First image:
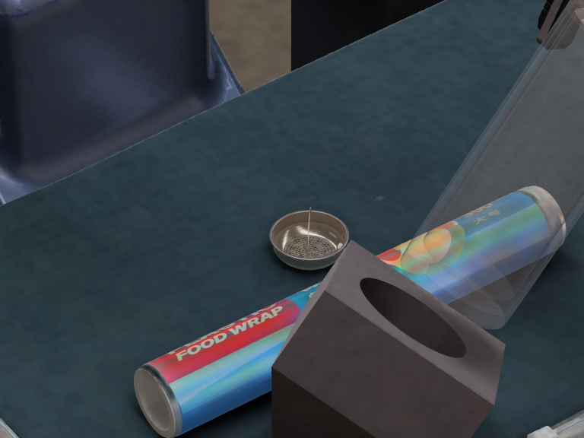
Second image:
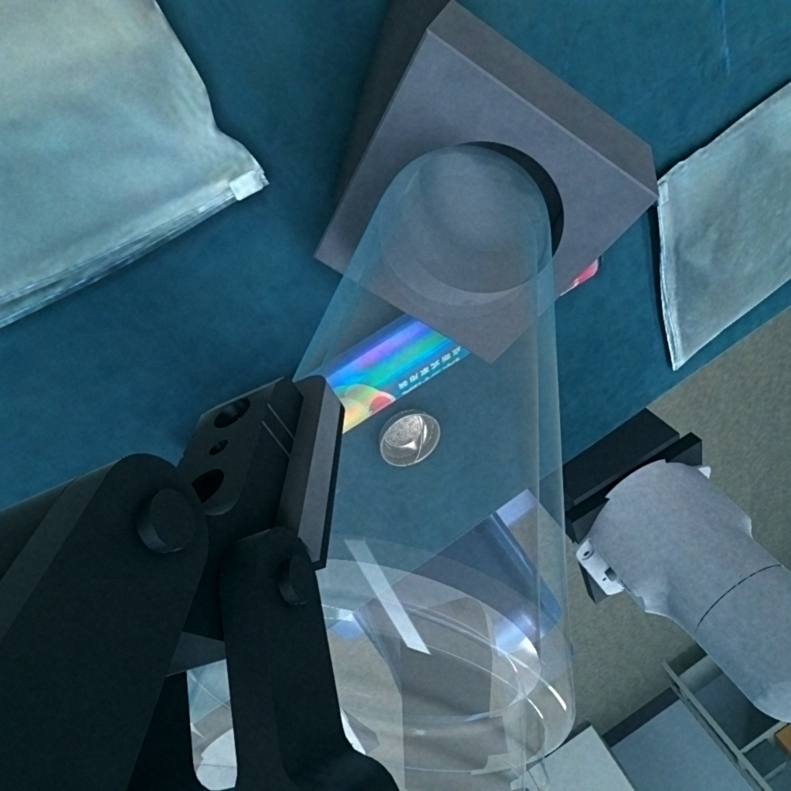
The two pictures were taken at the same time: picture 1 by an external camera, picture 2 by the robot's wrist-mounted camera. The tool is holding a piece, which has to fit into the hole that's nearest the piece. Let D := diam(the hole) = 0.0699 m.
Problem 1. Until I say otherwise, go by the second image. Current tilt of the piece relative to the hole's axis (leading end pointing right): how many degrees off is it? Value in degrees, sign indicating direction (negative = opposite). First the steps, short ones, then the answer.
Leading end at (461, 233)
50 mm back along its center line: (446, 302)
If it were straight, that would be at (436, 307)
The difference has a component of 8.2 px right
At about 3.06 px/mm, that's 8.2 / 3.06 = 2.7 mm
Its tail end leans asin(2.7 / 50) = 3° that way, so its leading end points left
=> -3

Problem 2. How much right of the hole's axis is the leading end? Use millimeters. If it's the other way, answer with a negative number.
-6.1

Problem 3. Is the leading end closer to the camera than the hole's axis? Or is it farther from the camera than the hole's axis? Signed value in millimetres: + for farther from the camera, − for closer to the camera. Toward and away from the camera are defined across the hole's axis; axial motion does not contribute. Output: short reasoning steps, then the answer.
The second image: leading end at (461, 233), hole at (479, 224)
The first image: leading end at (452, 291), hole at (413, 317)
Let g be the gap along the axis, d the offset away from the second image's camera, and s the offset to the right in the second image
s ≈ -6.1 mm
In the second image it looks 4.7 mm out along the axis: 0.47 g + 0.88 d + 0.02 s = 4.7
In the first image it looks 23.4 mm out along the axis: 0.96 g + 0.25 d - 0.11 s = 23.4
Solving: g = 25.8 mm, d = -8.3 mm
=> -8.3

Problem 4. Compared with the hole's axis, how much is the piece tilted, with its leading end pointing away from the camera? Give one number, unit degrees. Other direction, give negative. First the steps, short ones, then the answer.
If it were straight, the piece would be seen about 30° from end-on
It's seen about 26° from end-on
Its tail end leans 30 - 26 = 4° closer to the camera, so its leading end points farther from the camera
=> +4
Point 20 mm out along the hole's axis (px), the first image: (434, 288)
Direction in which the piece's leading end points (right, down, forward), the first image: [-0.50, 0.79, 0.34]
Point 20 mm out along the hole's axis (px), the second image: (472, 248)
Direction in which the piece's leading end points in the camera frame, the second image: [0.18, -0.66, 0.73]
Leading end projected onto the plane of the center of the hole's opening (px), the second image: (471, 202)
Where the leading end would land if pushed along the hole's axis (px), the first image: (425, 329)
